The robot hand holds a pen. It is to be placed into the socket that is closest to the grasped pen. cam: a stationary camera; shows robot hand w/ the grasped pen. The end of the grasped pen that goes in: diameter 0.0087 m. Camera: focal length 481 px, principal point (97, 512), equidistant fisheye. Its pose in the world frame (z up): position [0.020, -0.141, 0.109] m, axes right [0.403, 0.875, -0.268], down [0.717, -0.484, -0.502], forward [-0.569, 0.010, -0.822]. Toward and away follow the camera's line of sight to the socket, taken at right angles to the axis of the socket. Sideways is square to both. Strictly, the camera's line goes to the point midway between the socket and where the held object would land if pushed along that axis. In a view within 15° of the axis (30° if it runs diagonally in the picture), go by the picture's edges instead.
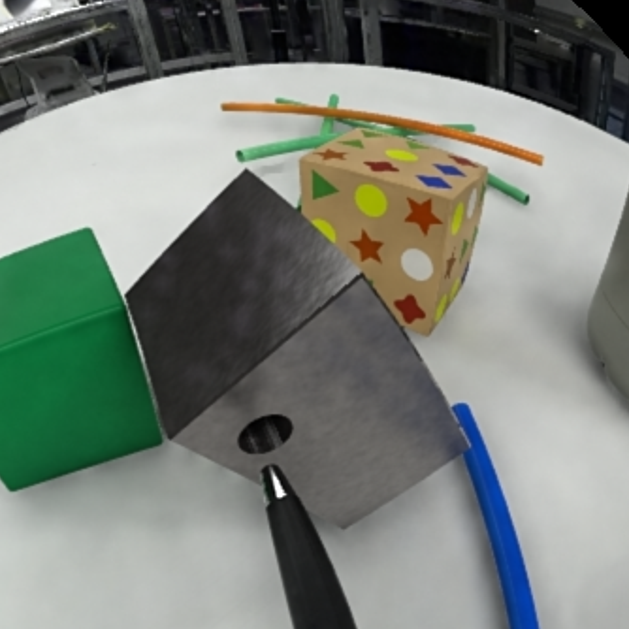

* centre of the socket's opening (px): (265, 435)
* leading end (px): (268, 468)
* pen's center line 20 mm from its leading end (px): (310, 582)
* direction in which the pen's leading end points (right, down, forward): [-0.11, -0.82, 0.56]
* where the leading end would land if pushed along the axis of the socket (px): (255, 436)
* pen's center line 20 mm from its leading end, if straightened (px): (310, 583)

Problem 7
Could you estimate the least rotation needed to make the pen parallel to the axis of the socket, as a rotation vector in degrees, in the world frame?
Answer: [0, 1, 0]

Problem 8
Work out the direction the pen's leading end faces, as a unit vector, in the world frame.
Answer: [-0.95, 0.31, -0.01]

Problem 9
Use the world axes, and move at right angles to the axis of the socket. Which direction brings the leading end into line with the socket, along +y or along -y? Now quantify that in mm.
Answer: +y, 1.7 mm

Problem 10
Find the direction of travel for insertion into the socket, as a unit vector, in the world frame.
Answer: [-0.95, 0.30, 0.00]
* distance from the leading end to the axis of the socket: 1.8 mm
